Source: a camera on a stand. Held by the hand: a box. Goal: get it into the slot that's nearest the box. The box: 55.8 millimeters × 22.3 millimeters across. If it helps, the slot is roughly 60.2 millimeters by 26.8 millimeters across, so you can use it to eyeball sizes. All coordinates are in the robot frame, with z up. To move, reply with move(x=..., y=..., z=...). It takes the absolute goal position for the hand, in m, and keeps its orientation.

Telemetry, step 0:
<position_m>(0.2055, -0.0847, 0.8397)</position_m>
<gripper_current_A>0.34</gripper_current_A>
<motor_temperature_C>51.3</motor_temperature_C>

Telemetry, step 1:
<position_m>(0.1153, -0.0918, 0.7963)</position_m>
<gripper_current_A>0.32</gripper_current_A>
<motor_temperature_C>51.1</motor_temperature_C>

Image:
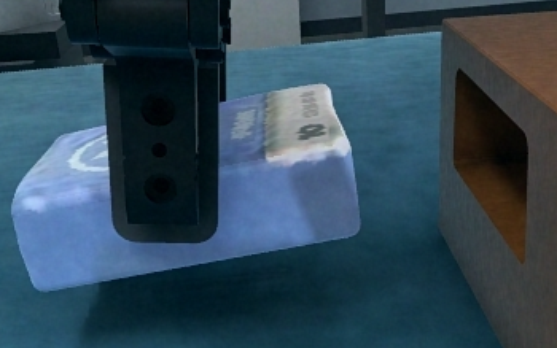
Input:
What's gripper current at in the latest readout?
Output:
0.32 A
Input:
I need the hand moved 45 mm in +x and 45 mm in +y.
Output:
move(x=0.1603, y=-0.0468, z=0.7963)
